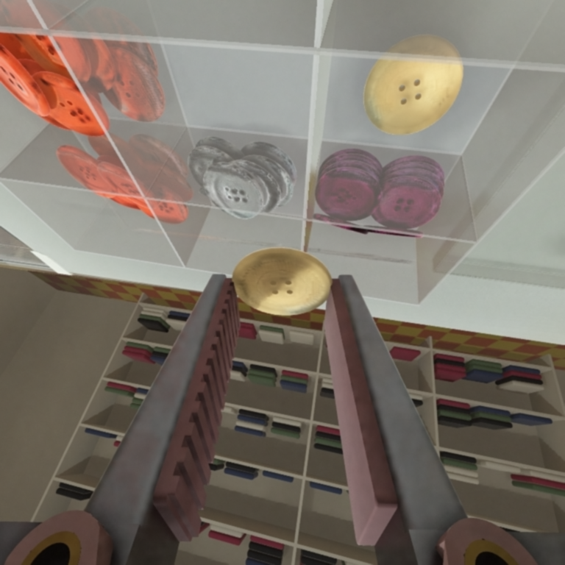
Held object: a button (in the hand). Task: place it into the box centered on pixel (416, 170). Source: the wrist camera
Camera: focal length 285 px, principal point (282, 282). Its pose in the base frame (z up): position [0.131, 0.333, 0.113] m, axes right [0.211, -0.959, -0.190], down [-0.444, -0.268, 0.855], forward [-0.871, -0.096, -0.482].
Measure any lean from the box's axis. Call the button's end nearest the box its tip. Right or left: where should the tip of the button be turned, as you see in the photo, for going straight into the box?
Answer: right

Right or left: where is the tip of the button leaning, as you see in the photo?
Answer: left

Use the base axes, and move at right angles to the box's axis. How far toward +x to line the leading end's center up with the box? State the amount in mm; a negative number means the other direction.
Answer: +31

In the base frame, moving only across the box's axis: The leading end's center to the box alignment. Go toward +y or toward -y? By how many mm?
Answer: -y, 24 mm

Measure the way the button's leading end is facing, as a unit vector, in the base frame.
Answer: [-0.19, 0.08, -0.98]

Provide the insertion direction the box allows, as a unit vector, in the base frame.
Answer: [0.00, 0.00, -1.00]

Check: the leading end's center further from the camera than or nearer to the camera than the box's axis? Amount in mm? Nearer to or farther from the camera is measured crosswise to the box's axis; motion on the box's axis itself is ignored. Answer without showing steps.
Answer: Further, 22 mm

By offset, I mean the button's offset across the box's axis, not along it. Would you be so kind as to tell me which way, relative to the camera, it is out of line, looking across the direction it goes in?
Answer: Away from the camera

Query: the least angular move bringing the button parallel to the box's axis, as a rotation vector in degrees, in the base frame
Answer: [-5, -11, 0]

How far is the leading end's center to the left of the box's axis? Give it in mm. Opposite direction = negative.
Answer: +33

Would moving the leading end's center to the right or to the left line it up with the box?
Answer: Right

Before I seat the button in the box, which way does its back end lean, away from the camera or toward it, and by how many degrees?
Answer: Toward the camera, by 8.9 degrees.

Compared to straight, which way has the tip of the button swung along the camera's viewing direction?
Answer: Away from the camera
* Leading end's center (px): (282, 281)
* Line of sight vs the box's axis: 39.2 degrees
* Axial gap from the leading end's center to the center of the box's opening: 25 mm
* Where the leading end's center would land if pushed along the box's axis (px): (295, 220)
